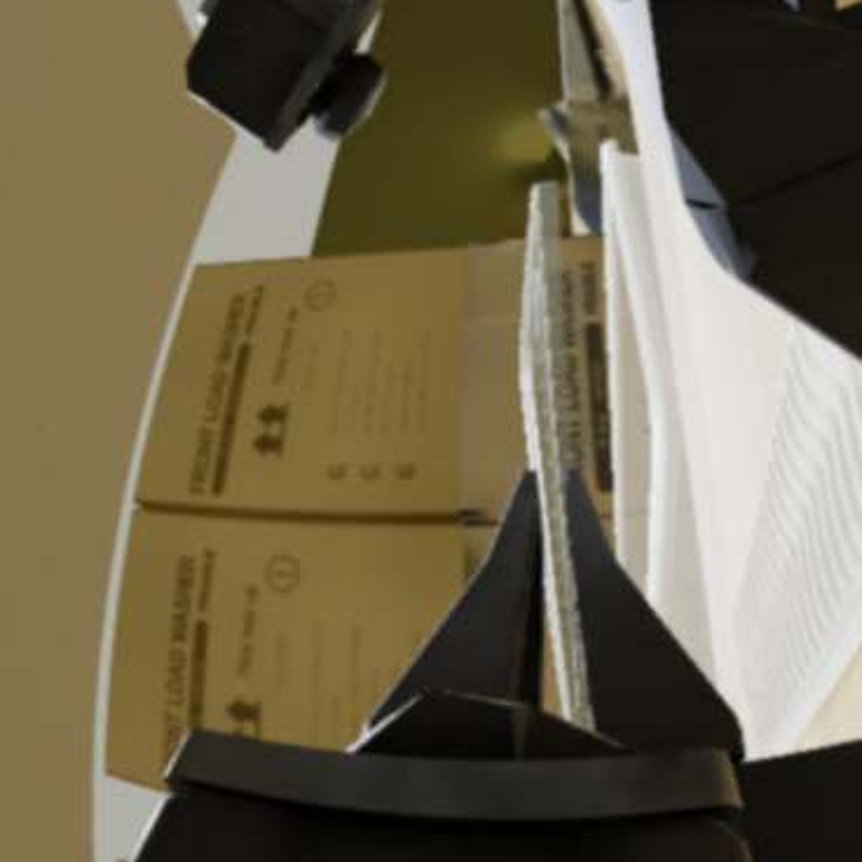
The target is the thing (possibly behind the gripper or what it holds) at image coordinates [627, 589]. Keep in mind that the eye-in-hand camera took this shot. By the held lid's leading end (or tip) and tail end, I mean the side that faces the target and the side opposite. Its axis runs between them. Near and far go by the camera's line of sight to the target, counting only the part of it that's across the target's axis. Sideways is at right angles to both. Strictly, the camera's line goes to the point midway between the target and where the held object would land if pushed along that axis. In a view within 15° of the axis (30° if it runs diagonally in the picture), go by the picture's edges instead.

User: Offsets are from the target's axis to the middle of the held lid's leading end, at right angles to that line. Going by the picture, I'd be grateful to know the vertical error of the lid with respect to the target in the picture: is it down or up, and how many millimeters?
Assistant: Up, 5 mm
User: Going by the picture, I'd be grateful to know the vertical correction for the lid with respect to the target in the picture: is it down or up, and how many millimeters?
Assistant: Down, 5 mm
